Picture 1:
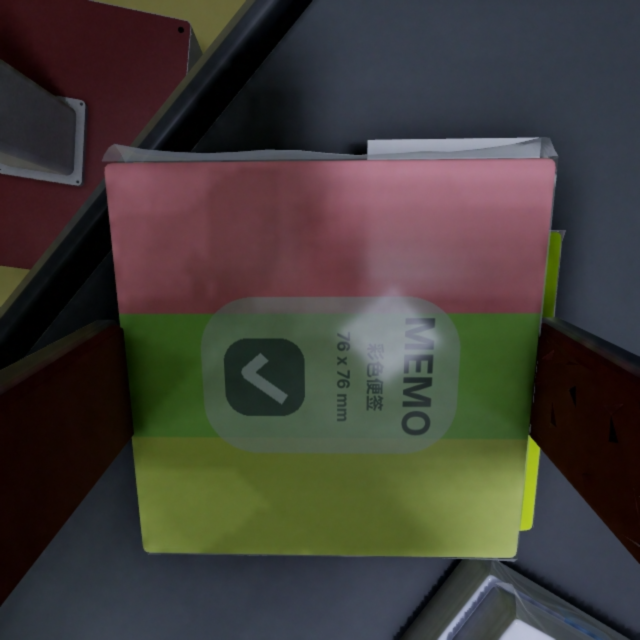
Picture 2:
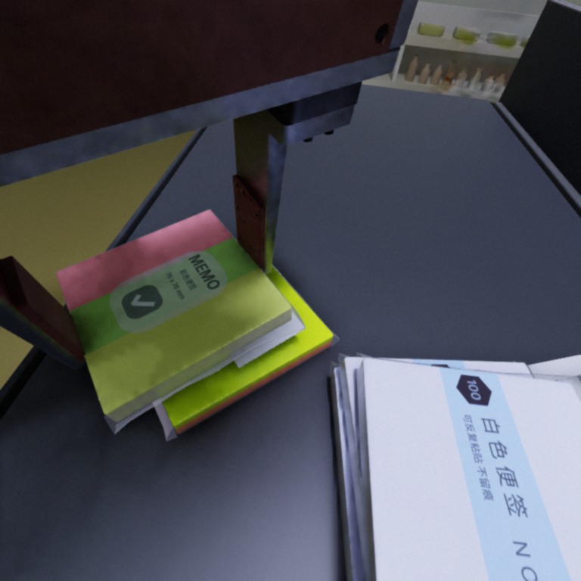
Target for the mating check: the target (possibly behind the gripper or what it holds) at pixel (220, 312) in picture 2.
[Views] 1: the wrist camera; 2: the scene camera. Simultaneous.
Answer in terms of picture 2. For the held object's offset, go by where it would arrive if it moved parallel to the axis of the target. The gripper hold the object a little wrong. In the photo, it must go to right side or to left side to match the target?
Right side
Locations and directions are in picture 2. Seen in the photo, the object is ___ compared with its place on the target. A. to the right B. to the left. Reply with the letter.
B
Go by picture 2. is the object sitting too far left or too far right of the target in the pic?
too far left
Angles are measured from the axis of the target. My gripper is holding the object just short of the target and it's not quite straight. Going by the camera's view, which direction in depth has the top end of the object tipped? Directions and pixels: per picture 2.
Toward the camera
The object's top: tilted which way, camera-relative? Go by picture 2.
Toward the camera.
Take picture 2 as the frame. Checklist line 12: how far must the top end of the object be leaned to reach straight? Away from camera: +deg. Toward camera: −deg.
3°
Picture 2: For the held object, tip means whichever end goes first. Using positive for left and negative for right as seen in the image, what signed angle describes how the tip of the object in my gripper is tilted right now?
-6°
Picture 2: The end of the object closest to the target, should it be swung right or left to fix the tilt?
It should be swung left.
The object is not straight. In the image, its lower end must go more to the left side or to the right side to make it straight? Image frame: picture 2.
left
